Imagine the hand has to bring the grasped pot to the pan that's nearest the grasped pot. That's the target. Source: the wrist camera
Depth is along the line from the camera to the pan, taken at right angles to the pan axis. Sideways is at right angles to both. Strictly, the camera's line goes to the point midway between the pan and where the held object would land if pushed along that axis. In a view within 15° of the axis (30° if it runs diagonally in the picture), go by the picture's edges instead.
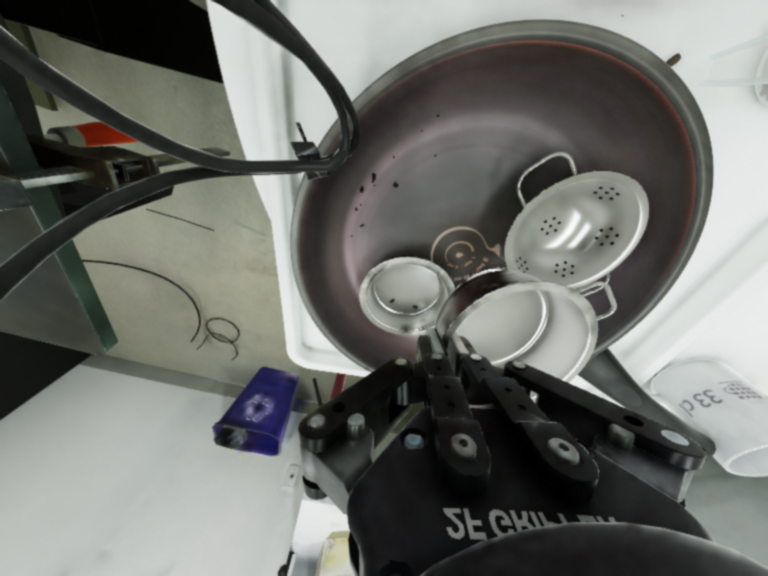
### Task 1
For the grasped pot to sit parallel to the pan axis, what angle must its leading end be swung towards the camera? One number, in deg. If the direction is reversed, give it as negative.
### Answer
5
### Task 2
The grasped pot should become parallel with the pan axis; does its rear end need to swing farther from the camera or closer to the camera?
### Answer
Farther
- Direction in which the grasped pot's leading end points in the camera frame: [-0.03, -0.42, 0.91]
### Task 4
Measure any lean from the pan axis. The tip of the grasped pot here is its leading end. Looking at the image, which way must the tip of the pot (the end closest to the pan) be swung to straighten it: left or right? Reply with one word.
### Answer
right
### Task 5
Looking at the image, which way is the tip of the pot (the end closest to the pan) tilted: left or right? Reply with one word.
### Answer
left
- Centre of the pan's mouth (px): x=472, y=285
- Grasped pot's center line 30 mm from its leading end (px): x=510, y=347
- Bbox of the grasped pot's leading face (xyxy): [435, 270, 546, 365]
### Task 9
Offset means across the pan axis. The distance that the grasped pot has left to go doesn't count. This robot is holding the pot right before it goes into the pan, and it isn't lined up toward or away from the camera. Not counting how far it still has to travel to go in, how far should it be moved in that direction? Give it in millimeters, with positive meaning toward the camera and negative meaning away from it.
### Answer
+17.4 mm
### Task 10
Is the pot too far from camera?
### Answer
Yes
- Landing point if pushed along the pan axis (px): x=480, y=299
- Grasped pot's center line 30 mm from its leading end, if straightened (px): x=504, y=352
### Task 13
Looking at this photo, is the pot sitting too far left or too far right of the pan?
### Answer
It's sitting too far right.
